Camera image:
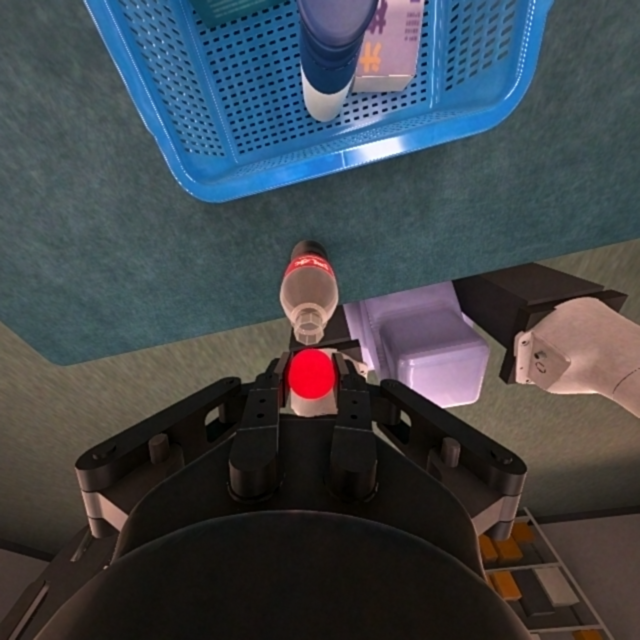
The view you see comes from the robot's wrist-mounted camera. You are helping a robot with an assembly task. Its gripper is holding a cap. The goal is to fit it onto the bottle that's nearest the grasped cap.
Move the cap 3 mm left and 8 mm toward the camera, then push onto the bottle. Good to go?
No. Tilt the cap's tail end 17° away from the camera, pivoting on its leading end. Then make that move, and push it straight on.

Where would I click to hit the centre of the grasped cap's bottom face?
[311, 367]

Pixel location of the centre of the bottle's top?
[308, 333]

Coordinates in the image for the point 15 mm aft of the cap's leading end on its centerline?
[311, 378]

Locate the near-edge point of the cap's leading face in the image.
[312, 348]

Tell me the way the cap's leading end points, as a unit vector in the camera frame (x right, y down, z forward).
[-0.03, -0.25, 0.97]

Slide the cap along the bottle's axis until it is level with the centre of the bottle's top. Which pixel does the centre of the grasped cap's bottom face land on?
[312, 341]

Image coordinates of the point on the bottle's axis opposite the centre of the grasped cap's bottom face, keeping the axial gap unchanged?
[308, 359]
